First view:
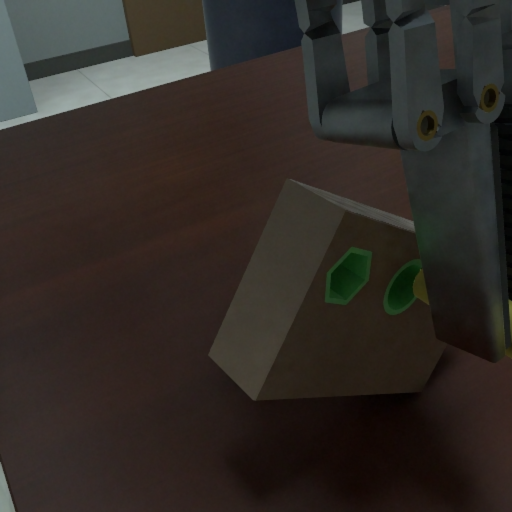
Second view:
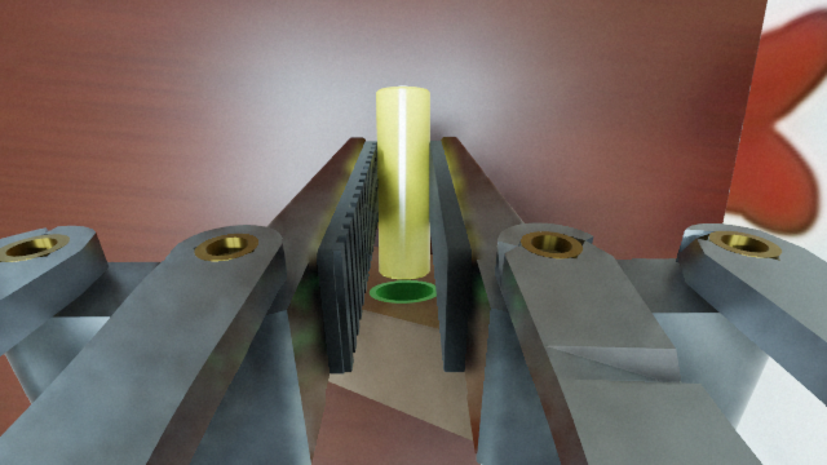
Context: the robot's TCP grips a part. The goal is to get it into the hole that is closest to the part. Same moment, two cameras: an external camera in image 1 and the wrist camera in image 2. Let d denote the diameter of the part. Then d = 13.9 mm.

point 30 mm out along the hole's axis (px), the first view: [480, 333]
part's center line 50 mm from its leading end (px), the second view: [403, 90]
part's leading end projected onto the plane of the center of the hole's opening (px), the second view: [405, 301]
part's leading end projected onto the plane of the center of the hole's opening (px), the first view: [406, 266]
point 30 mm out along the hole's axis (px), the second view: [402, 191]
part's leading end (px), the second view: [404, 277]
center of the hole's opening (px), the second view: [404, 290]
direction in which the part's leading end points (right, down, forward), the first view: [-0.58, -0.45, 0.68]
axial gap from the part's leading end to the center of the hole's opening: 6.9 mm

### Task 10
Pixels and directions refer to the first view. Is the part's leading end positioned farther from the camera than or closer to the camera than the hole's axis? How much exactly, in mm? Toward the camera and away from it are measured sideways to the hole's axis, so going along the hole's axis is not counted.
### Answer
closer, 6.8 mm

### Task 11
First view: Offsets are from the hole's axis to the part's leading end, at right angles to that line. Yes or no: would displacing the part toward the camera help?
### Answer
No
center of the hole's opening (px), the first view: [405, 287]

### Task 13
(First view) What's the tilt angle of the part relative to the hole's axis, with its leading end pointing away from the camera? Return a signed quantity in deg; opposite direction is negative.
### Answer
0
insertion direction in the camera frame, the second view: [0.02, 0.98, 0.18]
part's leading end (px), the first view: [423, 275]

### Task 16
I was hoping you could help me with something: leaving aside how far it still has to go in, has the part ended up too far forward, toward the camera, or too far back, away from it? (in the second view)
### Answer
forward
